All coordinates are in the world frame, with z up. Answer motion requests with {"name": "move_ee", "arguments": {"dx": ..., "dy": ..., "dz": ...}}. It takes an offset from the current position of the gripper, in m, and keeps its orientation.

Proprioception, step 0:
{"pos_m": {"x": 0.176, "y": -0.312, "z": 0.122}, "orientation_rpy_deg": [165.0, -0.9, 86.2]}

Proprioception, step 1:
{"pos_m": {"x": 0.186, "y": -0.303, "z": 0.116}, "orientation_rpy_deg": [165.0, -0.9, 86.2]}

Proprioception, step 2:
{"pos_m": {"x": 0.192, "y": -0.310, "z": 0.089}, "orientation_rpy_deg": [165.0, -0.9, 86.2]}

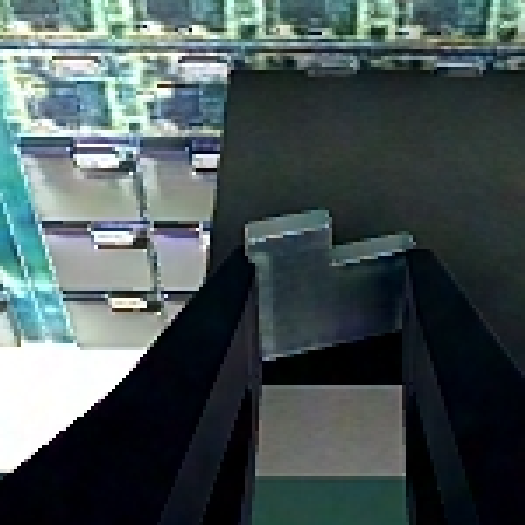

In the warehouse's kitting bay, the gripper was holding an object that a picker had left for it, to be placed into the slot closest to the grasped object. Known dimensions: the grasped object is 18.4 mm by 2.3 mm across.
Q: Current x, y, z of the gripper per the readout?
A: {"x": 0.192, "y": -0.310, "z": 0.089}
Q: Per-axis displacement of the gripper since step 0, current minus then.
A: {"x": 0.016, "y": 0.002, "z": -0.033}
